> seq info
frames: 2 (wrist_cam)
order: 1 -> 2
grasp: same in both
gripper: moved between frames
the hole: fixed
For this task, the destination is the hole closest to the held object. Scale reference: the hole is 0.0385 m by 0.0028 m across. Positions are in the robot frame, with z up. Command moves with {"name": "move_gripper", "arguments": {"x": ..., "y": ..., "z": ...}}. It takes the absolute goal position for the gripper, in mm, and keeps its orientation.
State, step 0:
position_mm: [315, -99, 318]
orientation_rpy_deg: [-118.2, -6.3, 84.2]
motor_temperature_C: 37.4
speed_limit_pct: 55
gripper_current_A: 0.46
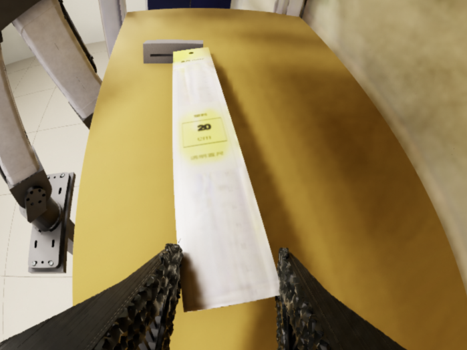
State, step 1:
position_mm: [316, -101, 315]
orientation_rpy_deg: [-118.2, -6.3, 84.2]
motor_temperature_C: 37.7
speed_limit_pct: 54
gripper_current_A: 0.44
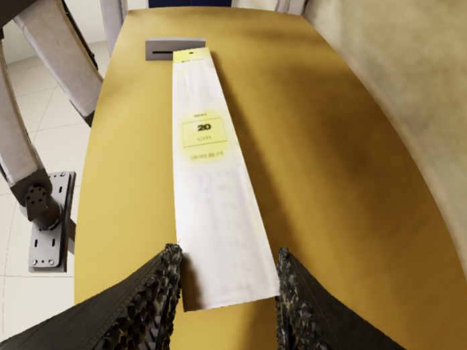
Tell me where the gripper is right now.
[316, -101, 315]
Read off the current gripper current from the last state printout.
0.44 A
